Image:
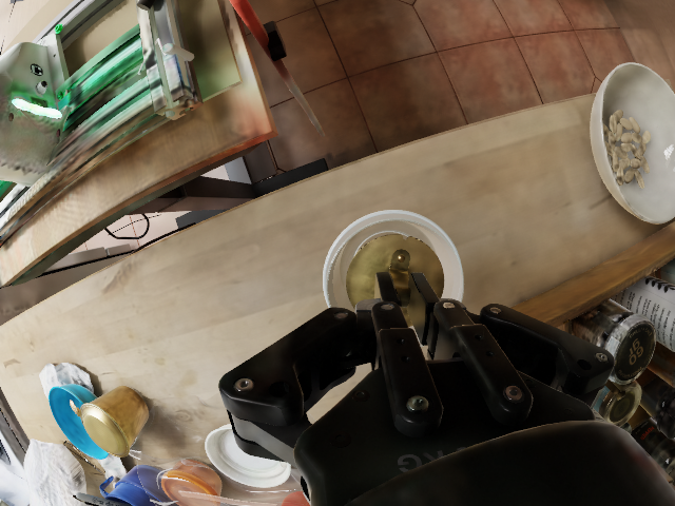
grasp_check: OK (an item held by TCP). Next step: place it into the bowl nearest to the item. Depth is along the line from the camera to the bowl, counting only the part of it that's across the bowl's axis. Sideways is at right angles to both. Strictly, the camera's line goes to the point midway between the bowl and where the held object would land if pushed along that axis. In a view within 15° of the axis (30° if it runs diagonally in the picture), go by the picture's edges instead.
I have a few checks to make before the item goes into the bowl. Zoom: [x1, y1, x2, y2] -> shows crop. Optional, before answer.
[240, 130, 520, 410]
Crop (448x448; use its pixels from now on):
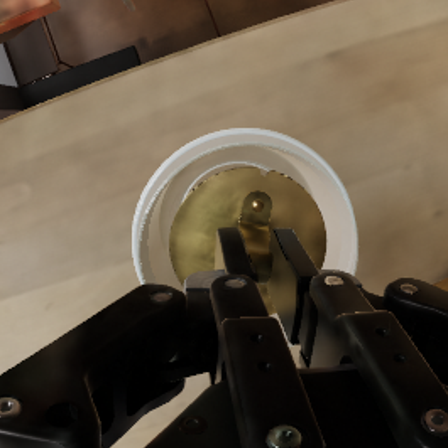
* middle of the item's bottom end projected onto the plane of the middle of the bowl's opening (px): (248, 244)
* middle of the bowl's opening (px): (249, 255)
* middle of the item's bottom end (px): (248, 245)
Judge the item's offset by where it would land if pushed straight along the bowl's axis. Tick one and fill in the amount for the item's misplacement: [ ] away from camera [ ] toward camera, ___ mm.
Toward camera, 4 mm
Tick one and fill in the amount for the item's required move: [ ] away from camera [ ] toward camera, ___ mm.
Away from camera, 4 mm
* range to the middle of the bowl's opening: 20.0 cm
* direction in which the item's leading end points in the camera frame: [0.11, -0.18, 0.98]
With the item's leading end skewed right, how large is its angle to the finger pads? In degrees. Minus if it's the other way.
+6
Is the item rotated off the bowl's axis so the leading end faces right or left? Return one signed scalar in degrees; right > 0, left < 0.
+2
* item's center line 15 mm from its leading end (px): (251, 256)
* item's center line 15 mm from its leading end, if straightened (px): (252, 255)
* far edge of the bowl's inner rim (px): (280, 349)
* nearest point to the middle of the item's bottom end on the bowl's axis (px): (249, 256)
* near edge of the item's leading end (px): (222, 170)
